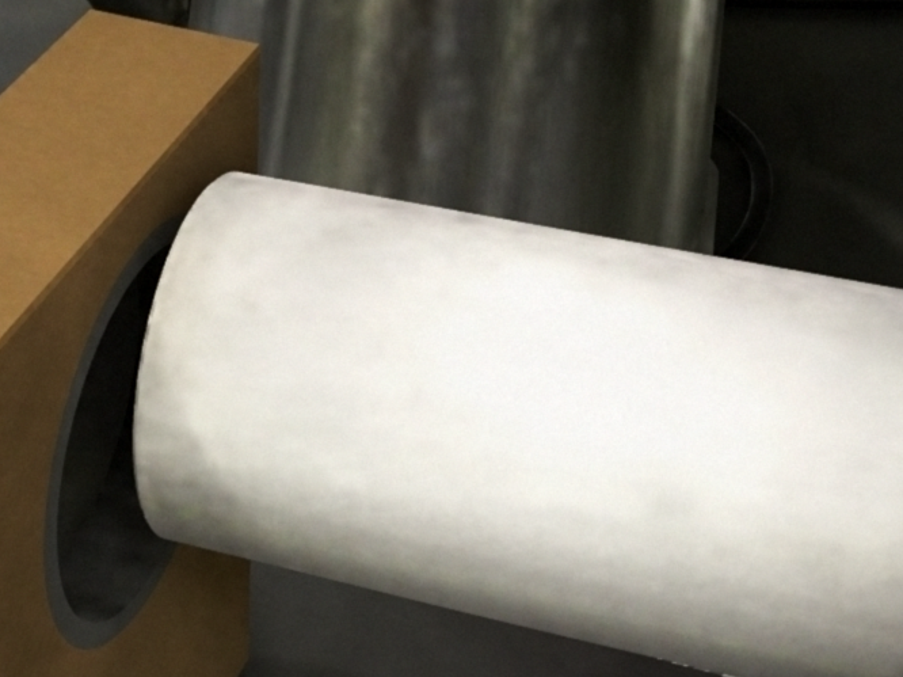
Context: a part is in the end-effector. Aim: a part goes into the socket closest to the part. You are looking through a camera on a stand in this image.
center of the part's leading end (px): (200,356)
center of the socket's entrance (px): (145,432)
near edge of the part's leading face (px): (142,336)
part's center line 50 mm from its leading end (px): (479,411)
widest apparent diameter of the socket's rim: 396 px
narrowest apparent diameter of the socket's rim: 134 px
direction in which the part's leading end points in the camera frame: [-0.94, -0.20, 0.28]
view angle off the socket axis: 70°
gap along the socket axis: 7 mm
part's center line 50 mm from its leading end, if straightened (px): (474,427)
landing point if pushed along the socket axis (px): (161,346)
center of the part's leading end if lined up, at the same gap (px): (183,443)

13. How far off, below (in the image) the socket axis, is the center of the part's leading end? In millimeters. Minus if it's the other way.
-16

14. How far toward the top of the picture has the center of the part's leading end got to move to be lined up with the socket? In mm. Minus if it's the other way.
-16

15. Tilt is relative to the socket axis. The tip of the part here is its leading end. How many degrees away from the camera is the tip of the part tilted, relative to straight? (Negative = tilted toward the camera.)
-2°

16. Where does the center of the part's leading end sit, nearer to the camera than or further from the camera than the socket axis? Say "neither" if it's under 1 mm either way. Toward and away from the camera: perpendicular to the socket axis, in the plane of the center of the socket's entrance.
nearer

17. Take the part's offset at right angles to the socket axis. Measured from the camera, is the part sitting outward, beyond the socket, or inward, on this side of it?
Inward

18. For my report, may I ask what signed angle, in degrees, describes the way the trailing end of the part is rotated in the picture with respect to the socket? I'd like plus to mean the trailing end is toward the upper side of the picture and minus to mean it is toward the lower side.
+3°

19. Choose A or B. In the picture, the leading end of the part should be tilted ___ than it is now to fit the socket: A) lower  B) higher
B
